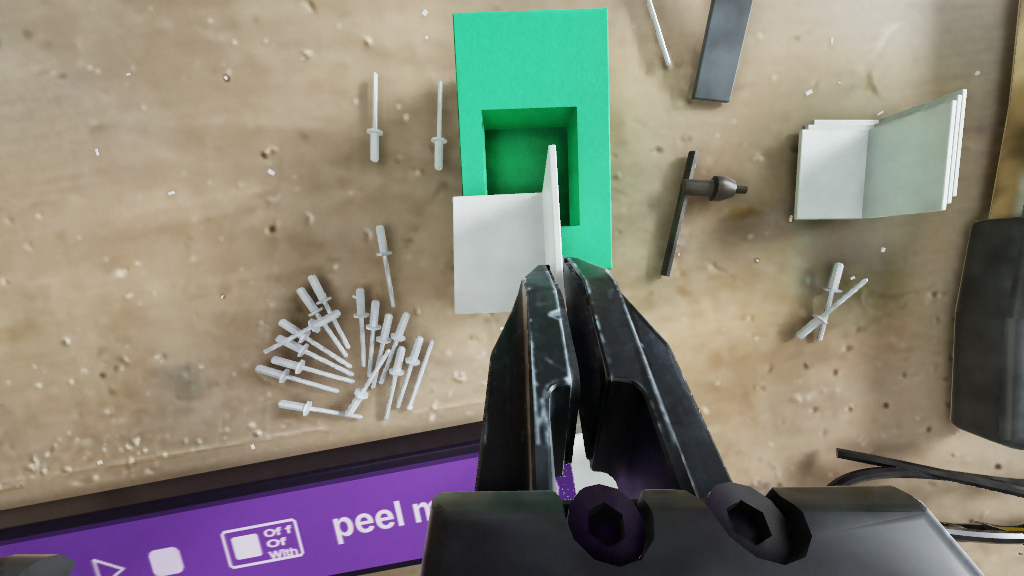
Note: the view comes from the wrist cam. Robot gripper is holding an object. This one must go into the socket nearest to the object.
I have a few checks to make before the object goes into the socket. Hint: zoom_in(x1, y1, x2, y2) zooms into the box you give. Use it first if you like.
zoom_in(240, 46, 770, 576)
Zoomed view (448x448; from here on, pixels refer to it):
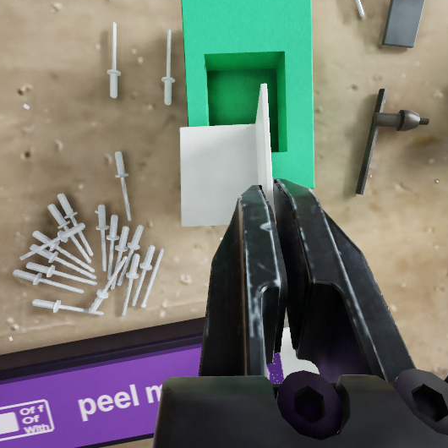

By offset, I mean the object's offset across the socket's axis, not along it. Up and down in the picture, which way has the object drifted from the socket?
Down

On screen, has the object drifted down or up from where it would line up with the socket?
Down

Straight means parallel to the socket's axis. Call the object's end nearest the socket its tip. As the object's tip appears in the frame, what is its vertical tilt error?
Tip tilted down

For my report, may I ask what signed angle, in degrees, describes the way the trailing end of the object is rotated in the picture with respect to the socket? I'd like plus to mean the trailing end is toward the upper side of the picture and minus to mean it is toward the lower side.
+13°

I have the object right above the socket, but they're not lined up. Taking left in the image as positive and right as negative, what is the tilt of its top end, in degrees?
3°

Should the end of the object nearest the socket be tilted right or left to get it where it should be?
left

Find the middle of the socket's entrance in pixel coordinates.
(246, 103)

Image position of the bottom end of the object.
(221, 175)

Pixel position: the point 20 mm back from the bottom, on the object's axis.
(218, 162)

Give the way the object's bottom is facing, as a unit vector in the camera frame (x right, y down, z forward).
[0.03, 0.13, 0.99]

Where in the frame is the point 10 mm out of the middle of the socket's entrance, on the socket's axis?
(248, 97)

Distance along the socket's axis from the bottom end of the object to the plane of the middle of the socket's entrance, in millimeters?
Can't tell exactly when looking along the axis: roughly 0 to 12 mm. A side view would help.

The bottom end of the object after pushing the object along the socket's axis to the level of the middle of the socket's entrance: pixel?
(221, 175)
